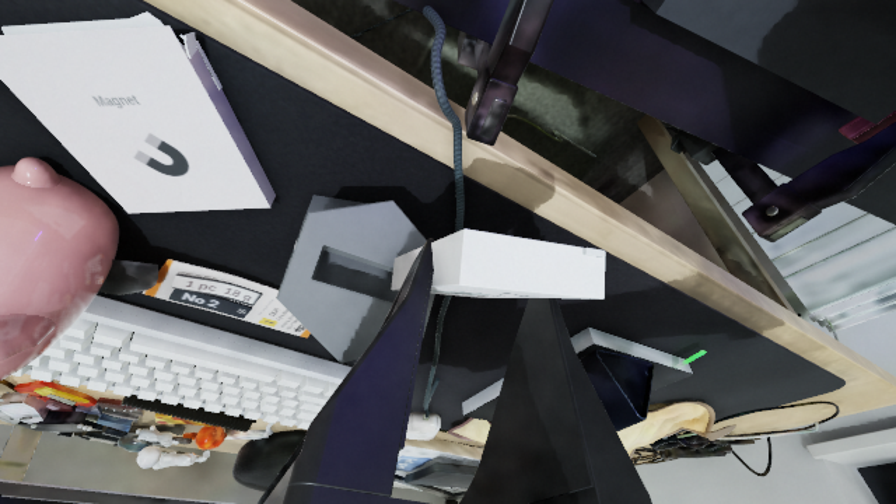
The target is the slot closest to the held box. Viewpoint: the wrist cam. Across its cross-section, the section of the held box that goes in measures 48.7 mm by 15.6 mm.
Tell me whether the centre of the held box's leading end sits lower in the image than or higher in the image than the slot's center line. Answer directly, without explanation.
lower
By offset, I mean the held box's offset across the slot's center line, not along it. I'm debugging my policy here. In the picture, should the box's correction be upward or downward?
Upward
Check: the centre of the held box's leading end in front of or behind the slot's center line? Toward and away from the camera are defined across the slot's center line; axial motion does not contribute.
behind
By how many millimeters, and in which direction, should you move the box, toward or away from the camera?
34.8 mm toward the camera
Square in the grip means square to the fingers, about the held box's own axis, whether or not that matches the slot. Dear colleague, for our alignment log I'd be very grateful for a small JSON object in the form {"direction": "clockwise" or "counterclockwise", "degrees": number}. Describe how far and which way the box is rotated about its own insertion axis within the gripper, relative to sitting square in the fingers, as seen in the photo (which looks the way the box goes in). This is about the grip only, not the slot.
{"direction": "counterclockwise", "degrees": 12}
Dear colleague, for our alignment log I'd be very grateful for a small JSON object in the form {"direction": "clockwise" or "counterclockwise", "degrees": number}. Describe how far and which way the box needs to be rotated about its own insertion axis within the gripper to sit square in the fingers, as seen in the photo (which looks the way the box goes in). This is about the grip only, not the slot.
{"direction": "clockwise", "degrees": 12}
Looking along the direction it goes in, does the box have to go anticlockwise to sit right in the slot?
No
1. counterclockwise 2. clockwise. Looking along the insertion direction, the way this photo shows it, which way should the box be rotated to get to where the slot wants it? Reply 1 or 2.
2
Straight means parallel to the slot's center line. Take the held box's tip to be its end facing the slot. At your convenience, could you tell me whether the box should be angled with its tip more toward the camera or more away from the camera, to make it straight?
Toward
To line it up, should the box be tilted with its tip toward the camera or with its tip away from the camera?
Tilt it 4° with its tip toward the camera.
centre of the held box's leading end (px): [439, 279]
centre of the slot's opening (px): [368, 278]
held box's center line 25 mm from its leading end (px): [458, 276]
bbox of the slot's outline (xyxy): [311, 244, 420, 308]
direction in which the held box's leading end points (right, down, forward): [-0.35, 0.11, 0.93]
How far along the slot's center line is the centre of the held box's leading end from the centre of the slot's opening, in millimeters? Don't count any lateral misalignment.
Unclear when looking along the axis: probably 0 to 9 mm. A look from the side would settle it.
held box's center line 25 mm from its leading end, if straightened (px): [461, 277]
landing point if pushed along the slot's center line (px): [436, 279]
